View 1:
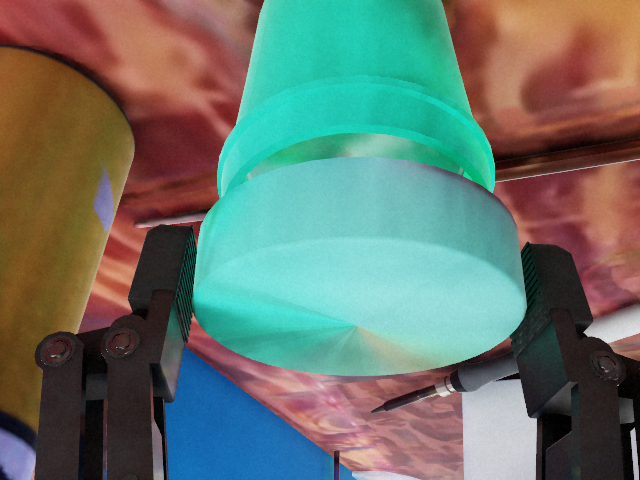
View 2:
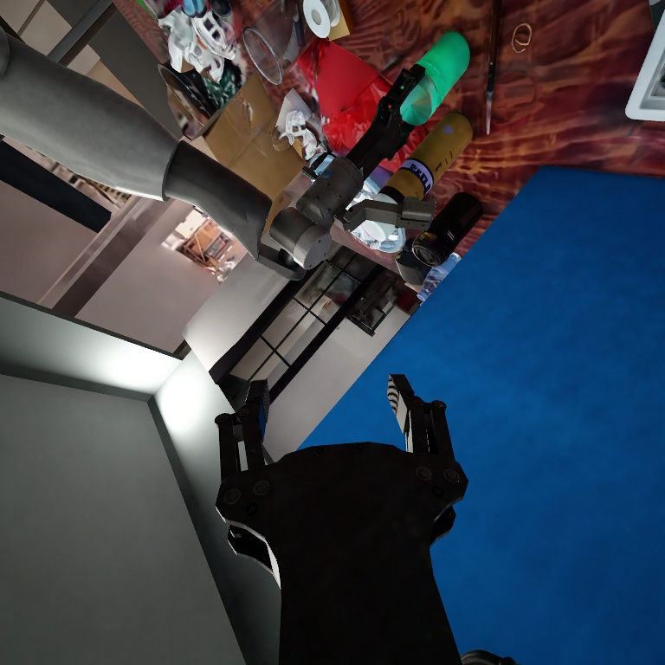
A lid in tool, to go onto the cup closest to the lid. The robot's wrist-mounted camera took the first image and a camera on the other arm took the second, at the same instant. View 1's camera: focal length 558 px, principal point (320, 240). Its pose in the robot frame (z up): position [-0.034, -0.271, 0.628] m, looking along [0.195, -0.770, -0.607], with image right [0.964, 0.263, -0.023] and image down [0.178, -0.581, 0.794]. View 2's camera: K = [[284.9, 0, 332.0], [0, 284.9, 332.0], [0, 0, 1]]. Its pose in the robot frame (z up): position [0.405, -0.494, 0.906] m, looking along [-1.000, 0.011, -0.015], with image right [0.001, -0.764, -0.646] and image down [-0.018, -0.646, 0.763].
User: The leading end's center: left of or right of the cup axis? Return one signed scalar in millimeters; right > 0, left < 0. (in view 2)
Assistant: -0.6

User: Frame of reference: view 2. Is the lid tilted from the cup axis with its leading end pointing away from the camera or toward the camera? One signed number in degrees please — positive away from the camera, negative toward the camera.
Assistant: 3

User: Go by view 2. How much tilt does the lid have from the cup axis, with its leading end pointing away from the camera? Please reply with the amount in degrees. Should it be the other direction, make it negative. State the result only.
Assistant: 3

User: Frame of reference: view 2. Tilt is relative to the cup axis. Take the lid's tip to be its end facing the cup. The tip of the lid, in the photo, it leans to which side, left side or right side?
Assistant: left

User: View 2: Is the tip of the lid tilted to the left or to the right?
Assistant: The tip is tilted to the left.
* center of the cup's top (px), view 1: (354, 226)
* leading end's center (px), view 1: (355, 257)
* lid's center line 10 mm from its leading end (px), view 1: (356, 300)
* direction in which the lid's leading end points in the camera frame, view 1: [0.03, -0.85, 0.53]
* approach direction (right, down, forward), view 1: [0.02, -0.79, 0.61]
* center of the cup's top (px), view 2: (421, 91)
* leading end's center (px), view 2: (417, 96)
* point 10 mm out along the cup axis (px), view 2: (417, 96)
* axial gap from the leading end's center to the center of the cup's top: 9.1 mm
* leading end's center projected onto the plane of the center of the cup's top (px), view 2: (421, 91)
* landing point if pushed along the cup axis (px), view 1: (355, 224)
